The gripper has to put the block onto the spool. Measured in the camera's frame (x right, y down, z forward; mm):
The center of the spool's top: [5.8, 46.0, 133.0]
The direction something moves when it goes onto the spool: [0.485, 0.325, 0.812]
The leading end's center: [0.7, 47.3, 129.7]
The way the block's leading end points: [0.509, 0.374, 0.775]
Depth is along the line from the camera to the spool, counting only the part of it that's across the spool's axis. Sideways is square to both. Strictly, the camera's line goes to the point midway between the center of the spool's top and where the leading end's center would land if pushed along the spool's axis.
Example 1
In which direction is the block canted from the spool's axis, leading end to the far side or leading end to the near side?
near side
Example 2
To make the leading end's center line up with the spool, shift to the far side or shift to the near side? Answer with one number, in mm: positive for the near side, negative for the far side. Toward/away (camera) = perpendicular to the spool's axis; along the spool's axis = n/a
3.0
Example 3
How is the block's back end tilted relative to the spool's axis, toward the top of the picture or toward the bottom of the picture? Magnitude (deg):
up, 3°
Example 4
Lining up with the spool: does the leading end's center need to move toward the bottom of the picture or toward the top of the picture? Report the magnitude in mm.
up, 2.7 mm
